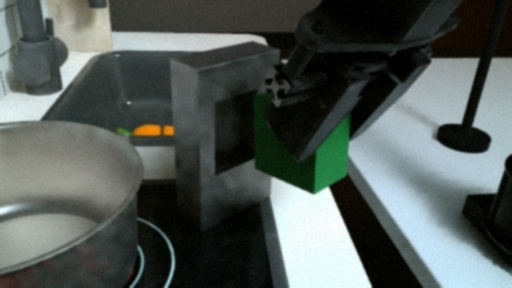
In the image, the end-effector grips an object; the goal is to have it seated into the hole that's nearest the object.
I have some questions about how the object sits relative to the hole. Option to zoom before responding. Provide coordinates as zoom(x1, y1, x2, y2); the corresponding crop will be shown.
zoom(140, 20, 370, 250)
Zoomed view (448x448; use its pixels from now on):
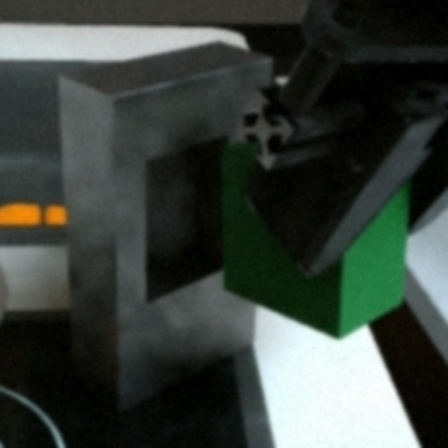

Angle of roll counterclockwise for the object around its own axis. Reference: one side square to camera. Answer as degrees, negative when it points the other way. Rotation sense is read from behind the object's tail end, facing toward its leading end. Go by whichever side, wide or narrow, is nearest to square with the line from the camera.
27.8

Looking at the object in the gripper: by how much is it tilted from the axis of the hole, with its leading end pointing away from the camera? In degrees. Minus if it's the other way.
2.0

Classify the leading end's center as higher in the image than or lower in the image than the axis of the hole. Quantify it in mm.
10.9 mm higher

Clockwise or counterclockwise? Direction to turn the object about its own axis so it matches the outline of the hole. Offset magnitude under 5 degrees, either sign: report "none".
none

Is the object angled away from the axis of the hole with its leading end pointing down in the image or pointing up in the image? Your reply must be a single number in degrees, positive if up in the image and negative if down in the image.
-4.7

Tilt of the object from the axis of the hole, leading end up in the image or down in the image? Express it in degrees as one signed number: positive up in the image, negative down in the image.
-4.7

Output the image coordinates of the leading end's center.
[257, 207]

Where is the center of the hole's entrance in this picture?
[187, 219]

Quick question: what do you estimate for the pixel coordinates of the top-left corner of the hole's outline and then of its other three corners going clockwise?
[145, 159], [228, 134], [222, 269], [145, 303]

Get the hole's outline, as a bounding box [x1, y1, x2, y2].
[145, 134, 228, 303]

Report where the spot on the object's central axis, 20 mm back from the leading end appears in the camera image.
[316, 227]

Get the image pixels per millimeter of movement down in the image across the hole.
3.7

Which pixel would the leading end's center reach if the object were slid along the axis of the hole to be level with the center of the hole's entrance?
[205, 183]
